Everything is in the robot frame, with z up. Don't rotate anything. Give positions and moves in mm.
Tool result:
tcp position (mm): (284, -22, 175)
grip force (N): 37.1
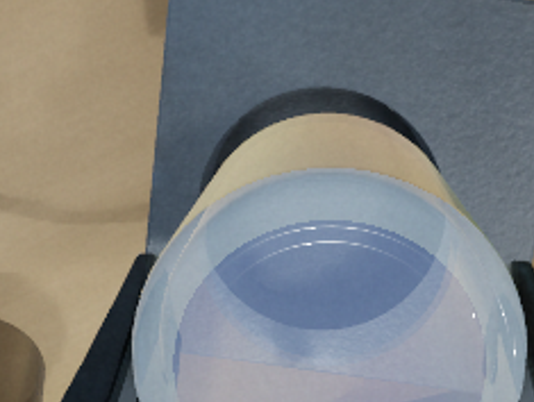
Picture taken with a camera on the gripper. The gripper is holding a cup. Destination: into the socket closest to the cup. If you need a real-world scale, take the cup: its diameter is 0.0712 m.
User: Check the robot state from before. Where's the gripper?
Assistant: (284, -22, 175)
